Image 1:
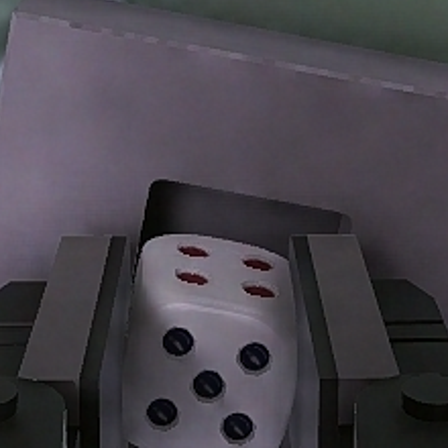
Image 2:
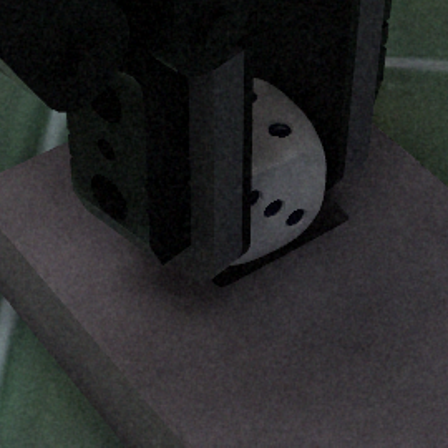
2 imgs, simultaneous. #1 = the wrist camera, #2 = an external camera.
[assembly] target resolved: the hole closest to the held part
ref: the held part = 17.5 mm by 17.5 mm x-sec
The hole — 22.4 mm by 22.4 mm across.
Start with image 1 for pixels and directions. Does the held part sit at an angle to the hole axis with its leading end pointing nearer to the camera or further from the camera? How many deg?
Nearer, 2.7°
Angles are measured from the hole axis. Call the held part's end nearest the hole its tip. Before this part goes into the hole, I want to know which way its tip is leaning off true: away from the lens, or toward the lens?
Toward the lens
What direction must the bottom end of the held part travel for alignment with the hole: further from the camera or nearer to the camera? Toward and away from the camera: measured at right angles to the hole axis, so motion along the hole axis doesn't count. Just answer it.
Nearer
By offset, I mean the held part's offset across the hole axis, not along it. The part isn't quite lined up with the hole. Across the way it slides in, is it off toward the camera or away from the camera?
away
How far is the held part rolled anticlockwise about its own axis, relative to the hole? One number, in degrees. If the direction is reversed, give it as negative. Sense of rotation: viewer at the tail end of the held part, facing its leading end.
-1.4
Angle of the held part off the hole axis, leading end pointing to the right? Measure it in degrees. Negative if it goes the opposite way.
-1.2
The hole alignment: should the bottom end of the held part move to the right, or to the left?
Right
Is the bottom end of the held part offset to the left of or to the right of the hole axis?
Left
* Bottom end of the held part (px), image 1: [209, 310]
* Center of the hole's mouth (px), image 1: [233, 292]
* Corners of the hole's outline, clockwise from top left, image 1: [150, 176], [354, 214], [313, 405], [114, 368]
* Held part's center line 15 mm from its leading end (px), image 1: [208, 374]
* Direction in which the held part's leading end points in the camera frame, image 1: [-0.02, -0.23, 0.97]
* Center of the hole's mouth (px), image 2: [239, 206]
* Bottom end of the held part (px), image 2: [234, 215]
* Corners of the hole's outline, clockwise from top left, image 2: [128, 194], [256, 130], [353, 218], [219, 290]
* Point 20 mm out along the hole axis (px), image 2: [237, 97]
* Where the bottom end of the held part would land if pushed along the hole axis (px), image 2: [234, 221]
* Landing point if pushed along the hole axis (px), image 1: [209, 306]
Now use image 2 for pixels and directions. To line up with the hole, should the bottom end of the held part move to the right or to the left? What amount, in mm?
Right, 1 mm
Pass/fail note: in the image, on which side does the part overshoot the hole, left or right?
Left
